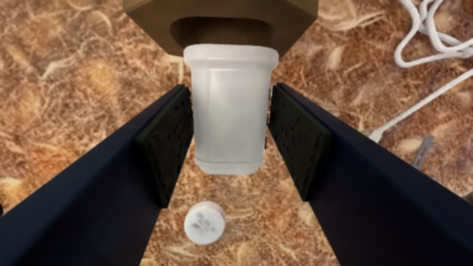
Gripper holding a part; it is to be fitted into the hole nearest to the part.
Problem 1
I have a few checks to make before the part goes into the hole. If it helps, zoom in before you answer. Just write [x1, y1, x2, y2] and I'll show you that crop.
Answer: [140, 0, 370, 230]
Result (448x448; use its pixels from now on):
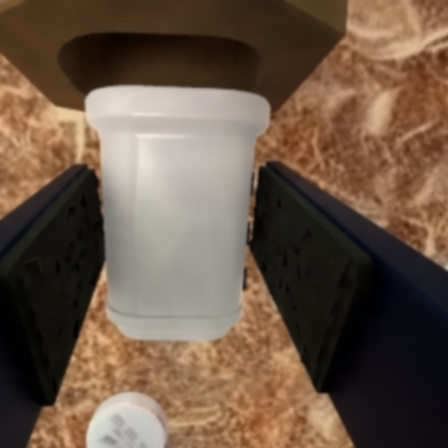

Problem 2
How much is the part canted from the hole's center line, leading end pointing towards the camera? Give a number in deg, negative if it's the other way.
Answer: 8

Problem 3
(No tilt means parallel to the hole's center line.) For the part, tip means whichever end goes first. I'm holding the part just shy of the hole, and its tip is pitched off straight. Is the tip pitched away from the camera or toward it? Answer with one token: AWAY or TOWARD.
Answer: TOWARD
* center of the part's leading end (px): [178, 105]
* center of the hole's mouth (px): [164, 80]
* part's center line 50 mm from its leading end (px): [175, 293]
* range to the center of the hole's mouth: 8.8 cm
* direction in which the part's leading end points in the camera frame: [0.03, -0.97, -0.26]
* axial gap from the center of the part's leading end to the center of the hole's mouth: 5 mm
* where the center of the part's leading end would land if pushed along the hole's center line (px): [179, 84]
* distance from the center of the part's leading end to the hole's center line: 4 mm
